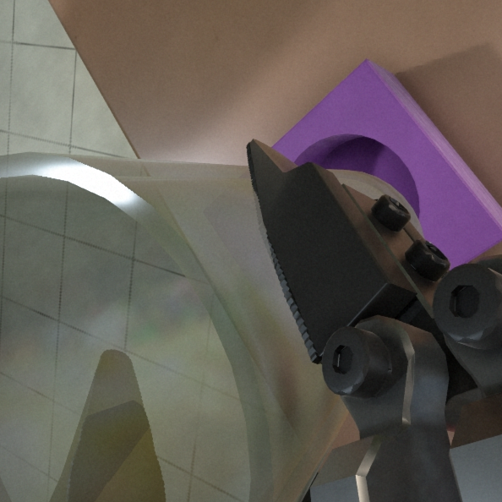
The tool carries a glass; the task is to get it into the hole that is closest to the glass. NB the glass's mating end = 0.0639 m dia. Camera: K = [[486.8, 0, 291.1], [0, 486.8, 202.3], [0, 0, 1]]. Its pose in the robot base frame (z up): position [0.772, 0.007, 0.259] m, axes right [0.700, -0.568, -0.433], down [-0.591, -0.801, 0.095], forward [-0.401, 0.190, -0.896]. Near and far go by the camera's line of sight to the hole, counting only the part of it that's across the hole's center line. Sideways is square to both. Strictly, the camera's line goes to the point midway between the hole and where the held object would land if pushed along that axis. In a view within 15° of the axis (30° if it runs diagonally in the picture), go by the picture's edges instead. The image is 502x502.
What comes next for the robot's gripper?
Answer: Shift the glass 16.2 mm toward the top of the picture and 5.2 mm further from the camera. Then slide it straight in.

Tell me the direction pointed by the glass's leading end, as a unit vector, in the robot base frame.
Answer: [-0.03, 0.00, -1.00]

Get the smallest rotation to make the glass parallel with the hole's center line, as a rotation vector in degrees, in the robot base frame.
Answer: [0, -2, 0]

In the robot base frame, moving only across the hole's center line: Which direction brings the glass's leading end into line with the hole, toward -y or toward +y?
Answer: +y

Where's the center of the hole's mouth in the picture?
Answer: [345, 207]

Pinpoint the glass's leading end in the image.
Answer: [344, 249]

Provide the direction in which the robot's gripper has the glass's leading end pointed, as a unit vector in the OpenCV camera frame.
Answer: [0.41, -0.08, 0.91]

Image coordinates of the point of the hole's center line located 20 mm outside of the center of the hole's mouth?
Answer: [330, 212]

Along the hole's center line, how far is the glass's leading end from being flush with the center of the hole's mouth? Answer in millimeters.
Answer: 33.7 mm

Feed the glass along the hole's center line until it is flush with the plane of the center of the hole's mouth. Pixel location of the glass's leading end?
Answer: [369, 236]
